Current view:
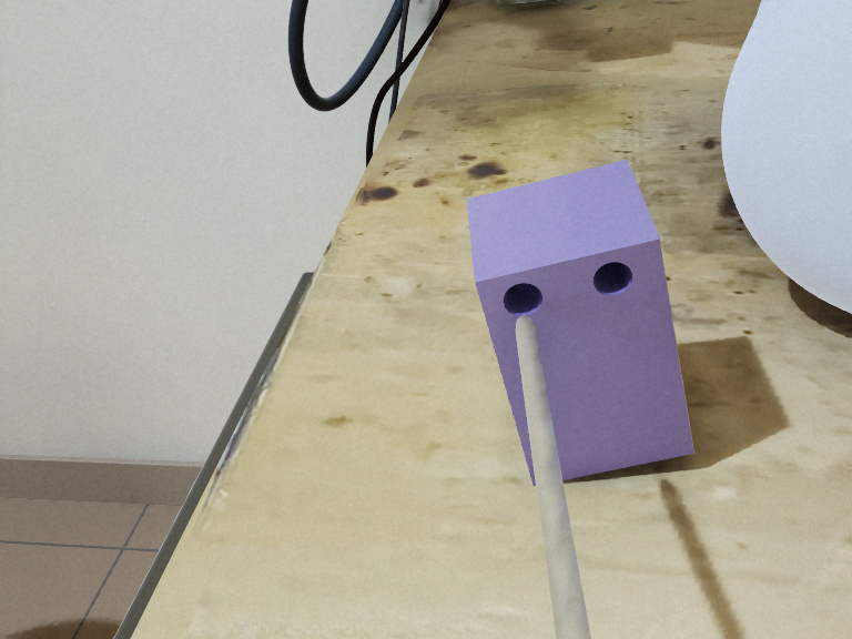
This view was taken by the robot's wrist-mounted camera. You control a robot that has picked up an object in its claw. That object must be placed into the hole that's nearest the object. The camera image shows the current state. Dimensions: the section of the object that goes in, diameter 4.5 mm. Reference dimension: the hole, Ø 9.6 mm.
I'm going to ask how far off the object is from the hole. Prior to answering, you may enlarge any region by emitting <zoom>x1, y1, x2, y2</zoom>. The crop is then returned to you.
<zoom>390, 260, 620, 490</zoom>
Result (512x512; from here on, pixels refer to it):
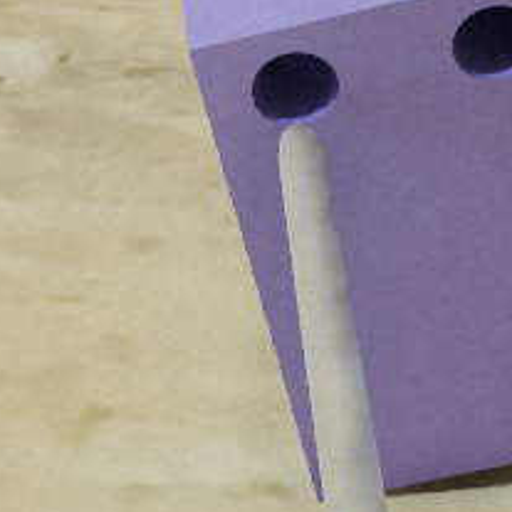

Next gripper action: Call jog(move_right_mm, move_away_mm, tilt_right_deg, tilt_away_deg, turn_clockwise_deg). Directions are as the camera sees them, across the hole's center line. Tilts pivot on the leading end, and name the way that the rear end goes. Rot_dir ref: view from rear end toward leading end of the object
jog(0.6, 4.6, 0, 12, 0)
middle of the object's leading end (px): (296, 128)
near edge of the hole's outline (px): (289, 52)
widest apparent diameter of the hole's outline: 89 px
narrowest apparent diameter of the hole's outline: 72 px
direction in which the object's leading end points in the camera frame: [0.03, -0.37, 0.93]

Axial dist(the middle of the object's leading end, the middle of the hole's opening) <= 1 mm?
no
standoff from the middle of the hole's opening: 14.5 mm
